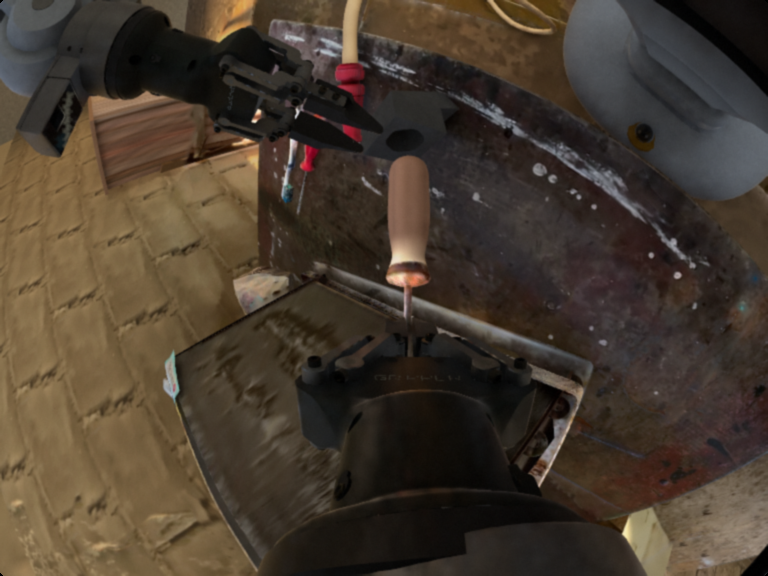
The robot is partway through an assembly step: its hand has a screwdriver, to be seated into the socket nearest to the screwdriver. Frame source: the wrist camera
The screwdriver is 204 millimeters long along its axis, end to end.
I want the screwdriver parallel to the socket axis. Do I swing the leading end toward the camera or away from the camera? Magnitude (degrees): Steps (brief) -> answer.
If it were straight, the screwdriver would be seen about 56° from end-on
It's seen about 55° from end-on
Its rear end leans 56 - 55 = 1° toward the camera, so its leading end points away from the camera
Final answer: toward, 1°
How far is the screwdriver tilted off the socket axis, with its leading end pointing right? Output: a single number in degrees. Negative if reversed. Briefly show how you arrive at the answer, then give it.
Leading end at (408, 161)
50 mm back along its center line: (409, 215)
If it were straight, that would be at (417, 215)
The difference has a component of 7.8 px left
At about 1.32 px/mm, that's 7.8 / 1.32 = 5.9 mm
Its rear end leans asin(5.9 / 50) = 7° that way, so its leading end points right
Final answer: 7
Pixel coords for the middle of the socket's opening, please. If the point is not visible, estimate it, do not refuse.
(405, 140)
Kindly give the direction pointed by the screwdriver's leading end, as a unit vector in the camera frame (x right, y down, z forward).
[0.02, -0.97, 0.22]
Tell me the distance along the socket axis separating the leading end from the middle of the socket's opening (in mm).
22.6 mm
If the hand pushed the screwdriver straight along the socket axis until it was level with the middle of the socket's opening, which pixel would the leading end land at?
(405, 140)
